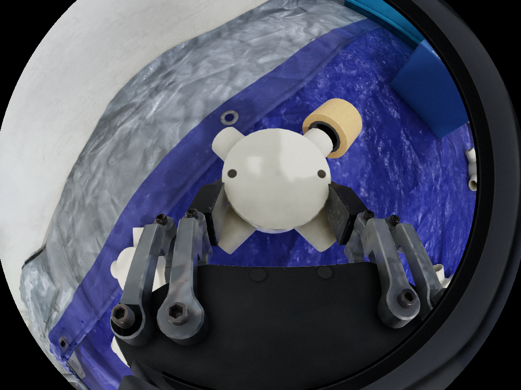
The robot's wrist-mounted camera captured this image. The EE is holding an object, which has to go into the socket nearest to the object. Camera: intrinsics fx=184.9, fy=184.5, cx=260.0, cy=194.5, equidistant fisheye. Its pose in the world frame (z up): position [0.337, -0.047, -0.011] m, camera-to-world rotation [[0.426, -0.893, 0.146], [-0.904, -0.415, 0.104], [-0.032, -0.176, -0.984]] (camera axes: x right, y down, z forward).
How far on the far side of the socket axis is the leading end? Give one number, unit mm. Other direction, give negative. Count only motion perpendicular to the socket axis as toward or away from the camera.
-2

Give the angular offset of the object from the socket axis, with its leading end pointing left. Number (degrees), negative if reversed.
-0.9

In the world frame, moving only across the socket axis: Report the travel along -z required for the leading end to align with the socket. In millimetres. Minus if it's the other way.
+2

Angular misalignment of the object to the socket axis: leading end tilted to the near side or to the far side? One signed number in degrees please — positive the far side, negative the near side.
-7.1

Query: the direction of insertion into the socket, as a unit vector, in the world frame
[0.93, -0.30, -0.22]

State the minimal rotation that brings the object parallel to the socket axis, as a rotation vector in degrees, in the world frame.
[2, 6, 2]
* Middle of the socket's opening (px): (323, 137)
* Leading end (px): (320, 140)
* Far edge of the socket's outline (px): (316, 144)
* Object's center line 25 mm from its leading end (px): (301, 159)
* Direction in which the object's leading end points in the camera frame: [0.70, -0.68, 0.20]
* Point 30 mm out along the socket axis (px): (304, 157)
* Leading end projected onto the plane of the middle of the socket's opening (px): (324, 136)
